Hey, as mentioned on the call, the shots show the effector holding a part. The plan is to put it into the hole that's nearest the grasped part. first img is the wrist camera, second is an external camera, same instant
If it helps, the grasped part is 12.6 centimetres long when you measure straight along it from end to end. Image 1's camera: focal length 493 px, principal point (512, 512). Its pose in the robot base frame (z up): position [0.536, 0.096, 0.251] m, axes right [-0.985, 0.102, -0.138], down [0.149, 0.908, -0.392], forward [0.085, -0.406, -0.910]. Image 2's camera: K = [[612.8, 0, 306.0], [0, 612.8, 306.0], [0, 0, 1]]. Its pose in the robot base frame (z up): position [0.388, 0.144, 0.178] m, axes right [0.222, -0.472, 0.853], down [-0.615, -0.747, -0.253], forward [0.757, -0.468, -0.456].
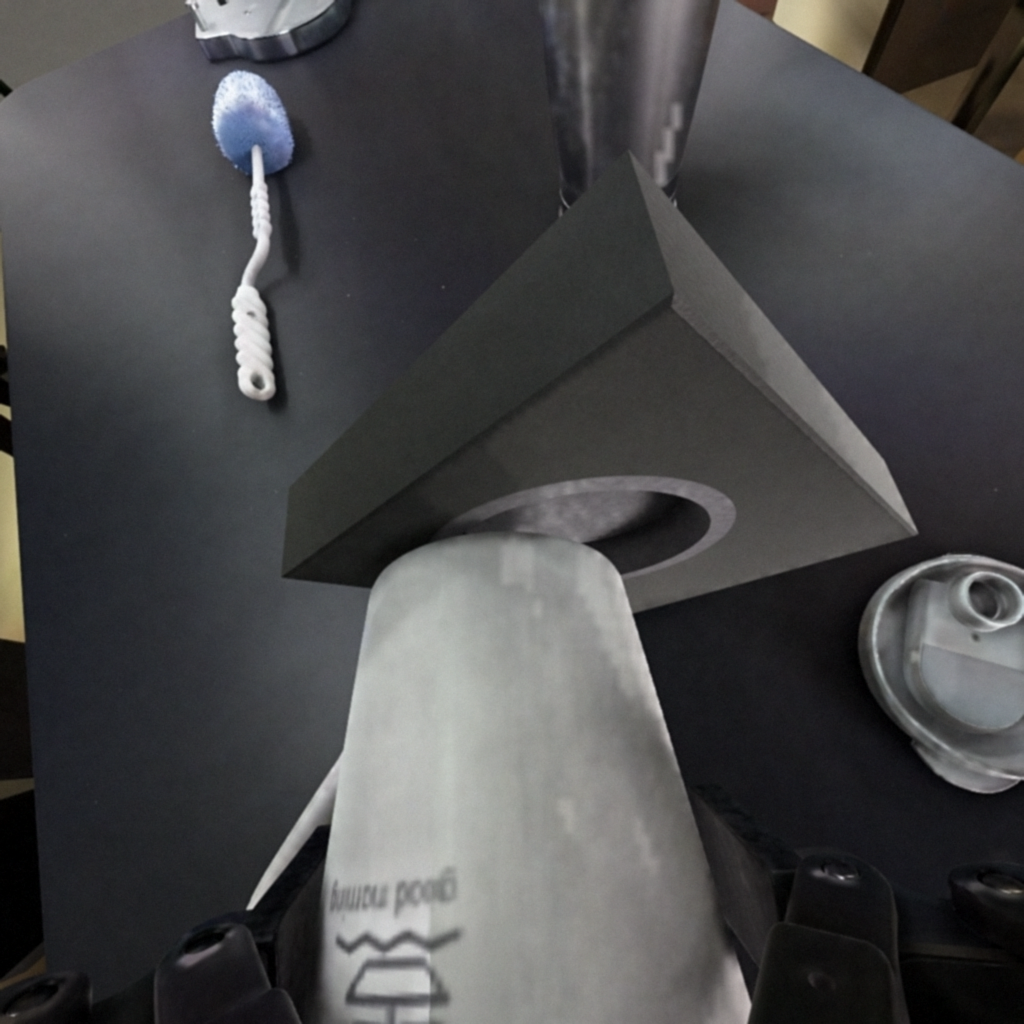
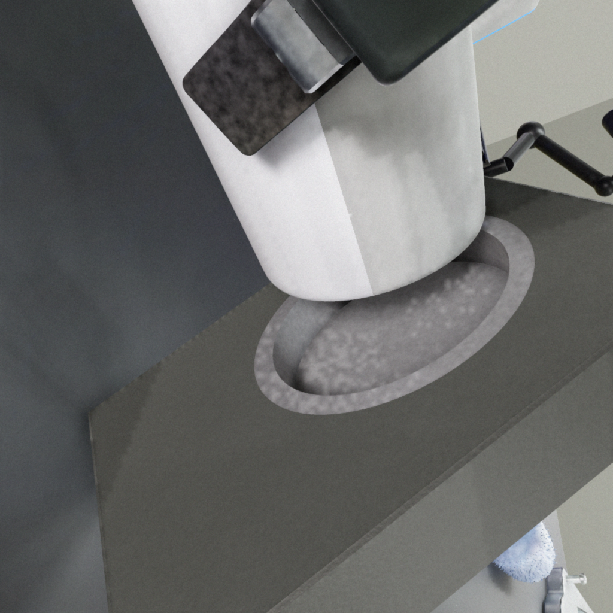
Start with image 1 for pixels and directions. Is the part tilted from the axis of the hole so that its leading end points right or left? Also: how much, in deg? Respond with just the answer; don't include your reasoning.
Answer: 0°
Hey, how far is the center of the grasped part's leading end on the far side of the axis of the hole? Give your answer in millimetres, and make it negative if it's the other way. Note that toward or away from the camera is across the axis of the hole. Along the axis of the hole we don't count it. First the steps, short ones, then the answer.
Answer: Image 1: leading end at (498, 594), hole at (578, 548)
Image 2: leading end at (371, 235), hole at (382, 301)
Let g be the gap along the axis, d the offset away from image 1's camera, and s the offset to the right in image 1
s ≈ -24.7 mm
In image 1 it looks 9.6 mm out along the axis: 0.95 g + 0.32 d + 0.03 s = 9.6
In image 2 it looks 7.0 mm across the axis (right is positive): -0.89 d - 0.45 s = 7.0
Solving: g = 9.3 mm, d = 4.6 mm
=> +4.6
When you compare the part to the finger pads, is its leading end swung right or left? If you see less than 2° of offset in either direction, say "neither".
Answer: neither
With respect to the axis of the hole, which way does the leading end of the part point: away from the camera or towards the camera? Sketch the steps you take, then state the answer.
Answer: If it were straight, the part would be seen about 75° from end-on
It's seen about 64° from end-on
Its back end leans 75 - 64 = 11° towards the camera, so its leading end points away from the camera
=> away
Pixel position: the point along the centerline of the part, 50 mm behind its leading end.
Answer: (513, 790)
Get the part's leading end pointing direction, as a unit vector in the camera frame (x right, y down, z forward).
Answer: [-0.08, -0.81, 0.57]
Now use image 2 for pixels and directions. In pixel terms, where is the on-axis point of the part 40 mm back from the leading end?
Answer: (337, 118)
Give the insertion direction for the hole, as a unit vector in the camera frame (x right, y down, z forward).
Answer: [0.47, 0.75, 0.47]
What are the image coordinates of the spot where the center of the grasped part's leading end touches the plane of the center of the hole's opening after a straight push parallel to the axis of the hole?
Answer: (383, 258)
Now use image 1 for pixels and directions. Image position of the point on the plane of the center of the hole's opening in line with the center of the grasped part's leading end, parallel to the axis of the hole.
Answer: (495, 564)
